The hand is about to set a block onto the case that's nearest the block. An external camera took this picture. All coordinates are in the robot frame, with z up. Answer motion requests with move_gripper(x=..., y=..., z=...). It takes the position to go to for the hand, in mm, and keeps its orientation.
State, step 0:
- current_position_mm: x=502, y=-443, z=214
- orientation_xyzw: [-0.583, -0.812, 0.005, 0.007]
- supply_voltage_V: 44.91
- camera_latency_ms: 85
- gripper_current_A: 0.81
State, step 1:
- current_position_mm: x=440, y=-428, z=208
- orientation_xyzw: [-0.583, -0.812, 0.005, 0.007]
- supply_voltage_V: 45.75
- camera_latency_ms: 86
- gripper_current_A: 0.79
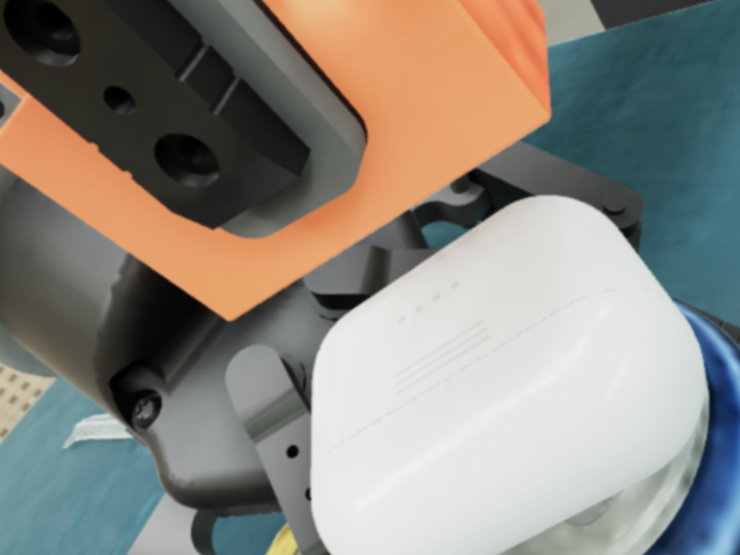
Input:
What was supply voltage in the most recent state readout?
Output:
45.75 V
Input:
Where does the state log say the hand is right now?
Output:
x=440, y=-428, z=208
